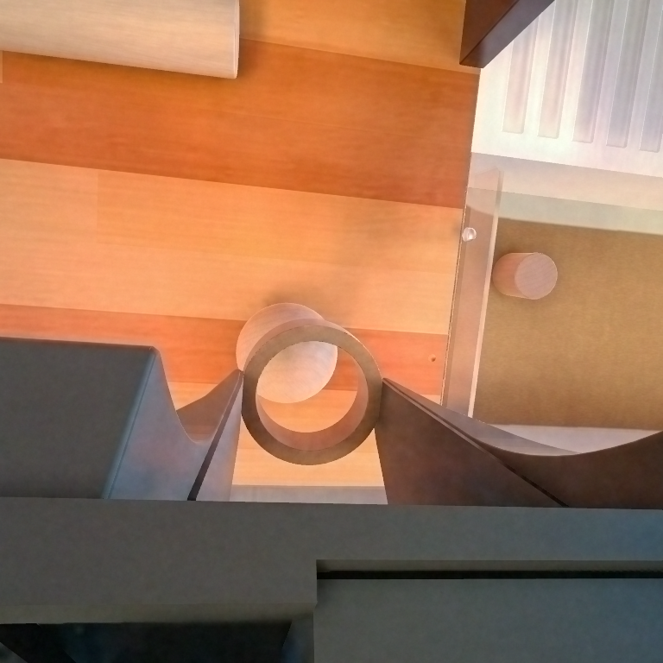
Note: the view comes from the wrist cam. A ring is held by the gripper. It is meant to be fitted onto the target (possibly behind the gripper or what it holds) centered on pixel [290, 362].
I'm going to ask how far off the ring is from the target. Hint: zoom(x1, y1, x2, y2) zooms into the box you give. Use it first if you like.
zoom(190, 300, 400, 510)
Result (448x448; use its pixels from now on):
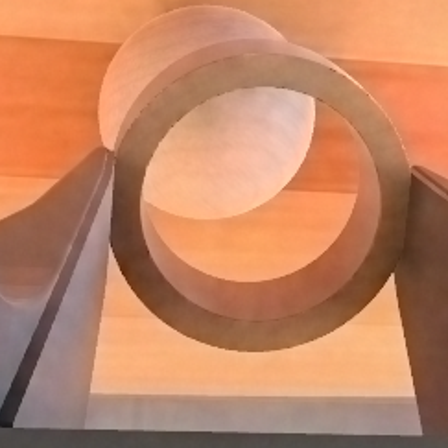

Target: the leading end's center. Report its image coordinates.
(252, 177)

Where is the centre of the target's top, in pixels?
(213, 133)

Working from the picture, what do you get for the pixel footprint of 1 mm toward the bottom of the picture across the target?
5.7

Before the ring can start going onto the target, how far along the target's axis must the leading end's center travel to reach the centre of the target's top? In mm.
Hard to tell when looking along the axis: about 18 to 38 mm. A look from the side would help.

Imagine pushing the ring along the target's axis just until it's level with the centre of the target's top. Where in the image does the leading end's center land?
(235, 134)

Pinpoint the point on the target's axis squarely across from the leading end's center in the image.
(226, 175)
